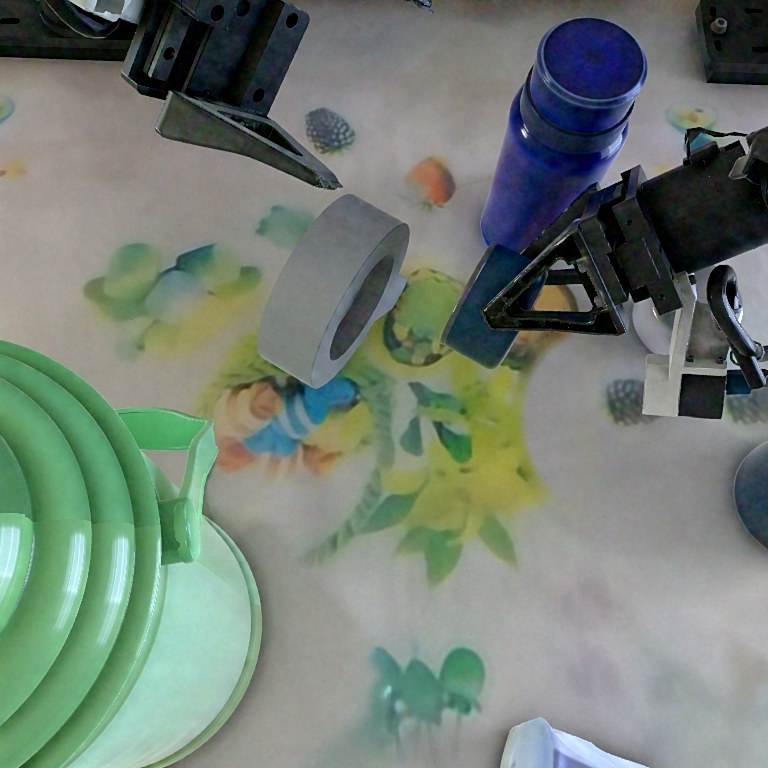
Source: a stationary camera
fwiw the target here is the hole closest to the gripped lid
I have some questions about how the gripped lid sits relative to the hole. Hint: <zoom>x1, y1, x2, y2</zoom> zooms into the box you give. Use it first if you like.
<zoom>270, 120, 600, 450</zoom>
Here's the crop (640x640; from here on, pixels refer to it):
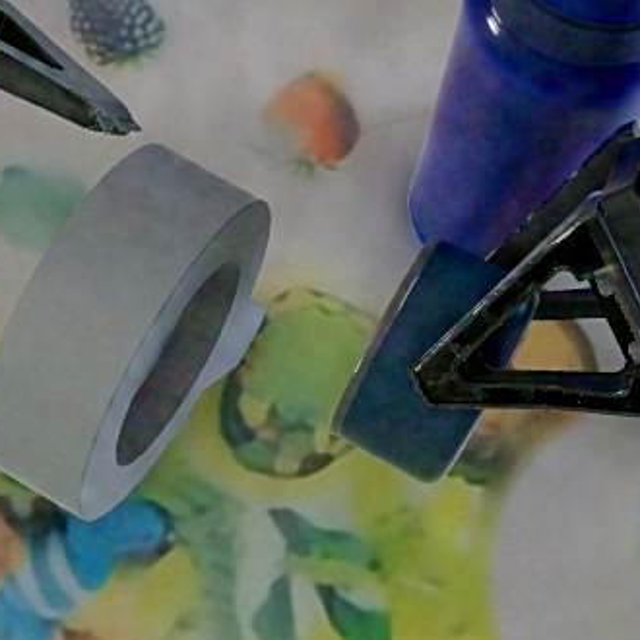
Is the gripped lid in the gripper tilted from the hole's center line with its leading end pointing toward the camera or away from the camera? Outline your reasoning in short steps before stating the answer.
If it were straight, the gripped lid would be seen about 84° from end-on
It's seen about 87° from end-on
Its back end leans 87 - 84 = 3° away from the camera, so its leading end points toward the camera
Answer: Toward
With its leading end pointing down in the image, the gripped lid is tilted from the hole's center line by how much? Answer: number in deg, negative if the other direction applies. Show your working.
Leading end at [379, 333]
10 mm back along its center line: [407, 347]
If it were straight, that would be at [406, 348]
The difference has a component of 0.8 px up in the image
At about 3.17 px/mm, that's 0.8 / 3.17 = 0.3 mm
Its back end leans asin(0.3 / 10) = 2° that way, so its leading end points down in the image
Answer: 2
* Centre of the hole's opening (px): [178, 364]
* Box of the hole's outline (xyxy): [115, 260, 239, 466]
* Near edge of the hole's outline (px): [153, 355]
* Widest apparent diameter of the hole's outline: 235 px
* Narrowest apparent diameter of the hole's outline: 49 px
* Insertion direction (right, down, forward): [-0.85, -0.50, 0.14]
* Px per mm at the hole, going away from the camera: 0.7
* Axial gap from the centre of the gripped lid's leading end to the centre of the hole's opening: 50.5 mm
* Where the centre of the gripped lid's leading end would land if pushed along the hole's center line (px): [244, 256]
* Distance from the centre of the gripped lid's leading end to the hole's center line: 40.9 mm
